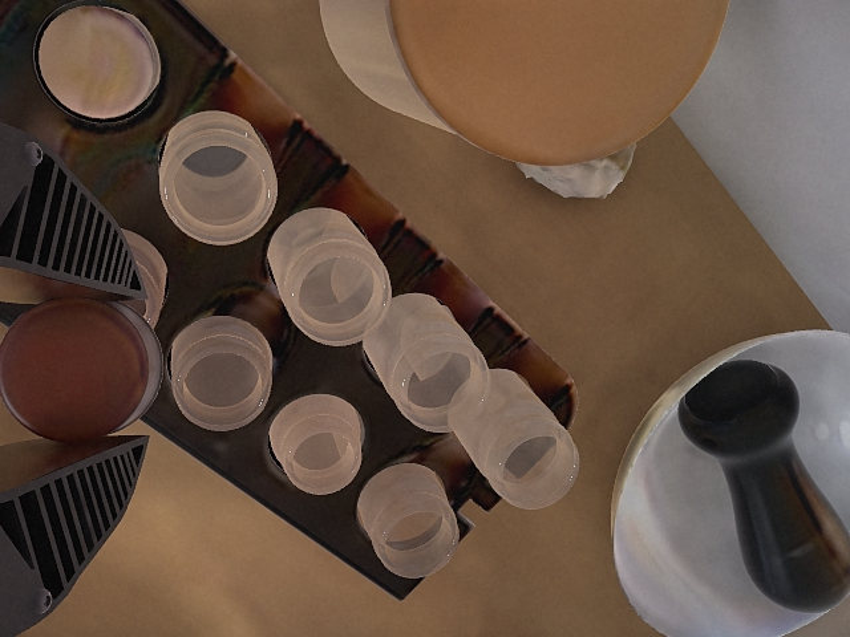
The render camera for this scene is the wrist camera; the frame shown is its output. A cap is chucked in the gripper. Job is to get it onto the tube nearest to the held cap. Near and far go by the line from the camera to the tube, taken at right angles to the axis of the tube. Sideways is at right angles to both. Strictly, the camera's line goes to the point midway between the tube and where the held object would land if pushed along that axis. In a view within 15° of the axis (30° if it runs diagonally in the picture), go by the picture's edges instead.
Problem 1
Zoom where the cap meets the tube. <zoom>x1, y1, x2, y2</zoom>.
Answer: <zoom>0, 200, 320, 520</zoom>
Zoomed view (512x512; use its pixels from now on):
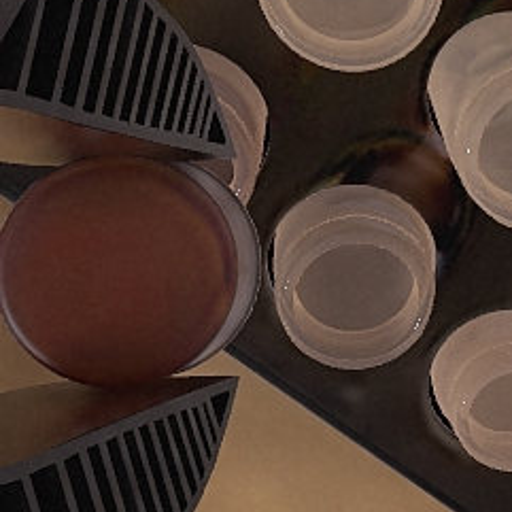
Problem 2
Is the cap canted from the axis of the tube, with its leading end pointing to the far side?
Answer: yes
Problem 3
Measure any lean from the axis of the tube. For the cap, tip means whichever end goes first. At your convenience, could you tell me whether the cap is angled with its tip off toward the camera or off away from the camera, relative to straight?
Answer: Away
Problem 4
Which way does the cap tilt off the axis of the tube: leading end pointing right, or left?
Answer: right
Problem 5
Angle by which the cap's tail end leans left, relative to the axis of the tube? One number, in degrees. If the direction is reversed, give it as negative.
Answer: 13
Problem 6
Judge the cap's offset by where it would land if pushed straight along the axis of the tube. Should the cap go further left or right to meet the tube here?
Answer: left
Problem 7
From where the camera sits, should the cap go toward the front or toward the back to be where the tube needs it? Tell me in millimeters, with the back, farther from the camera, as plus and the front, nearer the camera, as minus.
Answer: -2.8 mm
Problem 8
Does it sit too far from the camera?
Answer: Yes.
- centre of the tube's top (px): (162, 177)
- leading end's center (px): (145, 265)
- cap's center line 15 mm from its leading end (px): (114, 270)
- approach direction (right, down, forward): [-0.25, -0.31, 0.92]
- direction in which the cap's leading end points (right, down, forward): [-0.14, 0.01, 0.99]
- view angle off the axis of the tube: 18°
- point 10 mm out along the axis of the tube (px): (155, 197)
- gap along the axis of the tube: 30.1 mm
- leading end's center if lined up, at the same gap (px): (139, 244)
